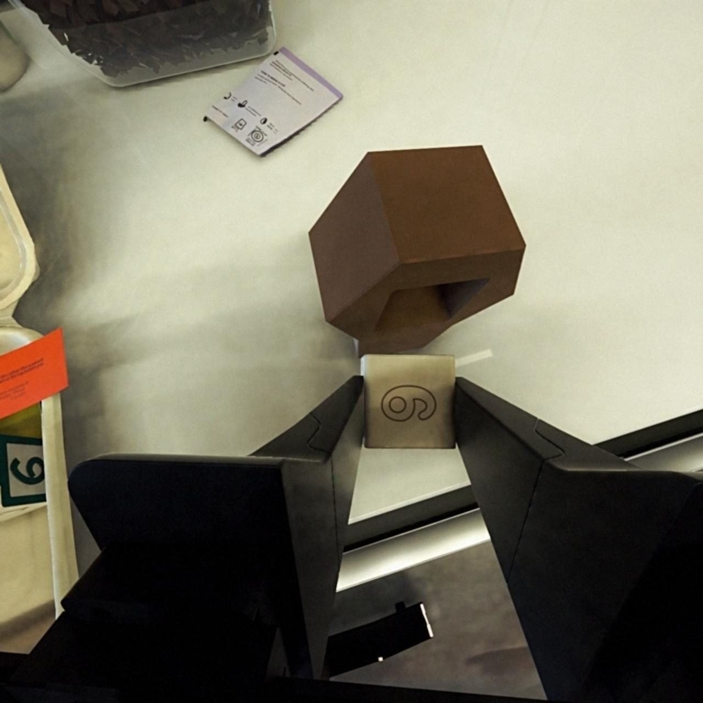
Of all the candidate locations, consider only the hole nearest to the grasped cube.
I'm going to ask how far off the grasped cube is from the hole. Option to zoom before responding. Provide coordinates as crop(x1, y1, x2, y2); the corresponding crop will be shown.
crop(260, 140, 570, 450)
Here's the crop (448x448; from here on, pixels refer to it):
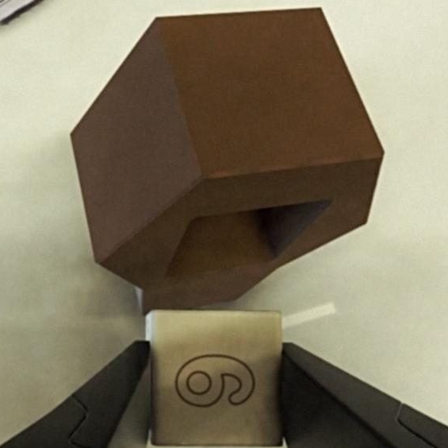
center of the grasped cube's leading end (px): (205, 313)
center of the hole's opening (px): (239, 243)
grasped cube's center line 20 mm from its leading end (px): (205, 391)
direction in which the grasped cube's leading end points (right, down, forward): [0.01, -1.00, 0.07]
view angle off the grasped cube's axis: 87 degrees
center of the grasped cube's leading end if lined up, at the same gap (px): (253, 290)
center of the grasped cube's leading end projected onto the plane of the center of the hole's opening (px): (194, 270)
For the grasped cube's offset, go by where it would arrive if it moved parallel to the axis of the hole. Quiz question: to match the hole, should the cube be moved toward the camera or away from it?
Toward it
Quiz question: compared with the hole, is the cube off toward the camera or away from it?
Away from it
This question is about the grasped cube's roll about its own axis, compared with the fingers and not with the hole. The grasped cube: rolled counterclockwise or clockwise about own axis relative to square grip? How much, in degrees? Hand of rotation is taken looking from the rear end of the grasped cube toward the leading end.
5 degrees clockwise
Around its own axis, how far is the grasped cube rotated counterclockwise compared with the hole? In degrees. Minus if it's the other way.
6
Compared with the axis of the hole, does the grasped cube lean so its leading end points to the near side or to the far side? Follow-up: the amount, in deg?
9 degrees to the near side
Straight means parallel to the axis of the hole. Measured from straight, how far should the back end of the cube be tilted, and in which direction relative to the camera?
9°, toward the camera
